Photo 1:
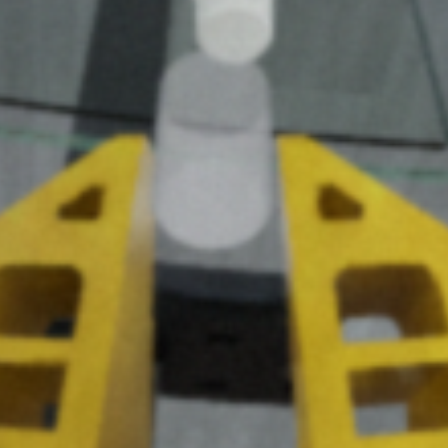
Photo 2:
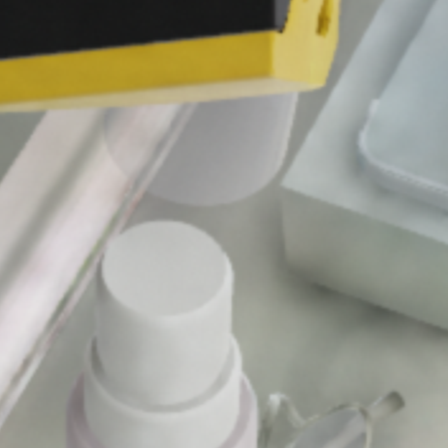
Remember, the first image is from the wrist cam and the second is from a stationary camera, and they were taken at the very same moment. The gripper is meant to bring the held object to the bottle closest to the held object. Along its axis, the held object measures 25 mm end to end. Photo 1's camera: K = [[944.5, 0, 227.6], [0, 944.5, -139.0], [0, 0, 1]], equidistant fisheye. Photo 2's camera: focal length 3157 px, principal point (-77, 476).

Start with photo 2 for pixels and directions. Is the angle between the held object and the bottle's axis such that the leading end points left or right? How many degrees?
6° left
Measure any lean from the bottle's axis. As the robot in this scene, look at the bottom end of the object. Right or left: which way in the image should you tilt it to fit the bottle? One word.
right
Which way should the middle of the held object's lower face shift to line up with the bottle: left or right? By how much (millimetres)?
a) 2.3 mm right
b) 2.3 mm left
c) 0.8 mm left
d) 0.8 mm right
b
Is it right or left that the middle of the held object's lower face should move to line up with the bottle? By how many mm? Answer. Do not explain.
2.3 mm left
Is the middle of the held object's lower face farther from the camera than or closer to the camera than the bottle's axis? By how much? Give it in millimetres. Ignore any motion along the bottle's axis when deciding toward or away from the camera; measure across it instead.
2.2 mm farther
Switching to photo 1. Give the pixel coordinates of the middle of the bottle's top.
(233, 36)
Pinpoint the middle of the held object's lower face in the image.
(214, 95)
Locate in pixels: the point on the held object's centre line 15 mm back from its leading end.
(212, 160)
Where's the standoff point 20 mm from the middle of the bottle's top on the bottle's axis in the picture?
(232, 122)
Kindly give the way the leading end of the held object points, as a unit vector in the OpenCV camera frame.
[0.01, -0.38, 0.92]
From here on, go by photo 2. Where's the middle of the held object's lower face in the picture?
(195, 133)
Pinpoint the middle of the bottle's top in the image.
(164, 266)
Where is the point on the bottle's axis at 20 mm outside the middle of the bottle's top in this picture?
(169, 119)
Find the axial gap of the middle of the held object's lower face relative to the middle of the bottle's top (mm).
15.8
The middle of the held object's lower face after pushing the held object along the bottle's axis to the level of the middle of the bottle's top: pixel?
(190, 249)
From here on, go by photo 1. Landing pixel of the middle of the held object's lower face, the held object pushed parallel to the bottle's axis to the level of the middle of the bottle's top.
(217, 28)
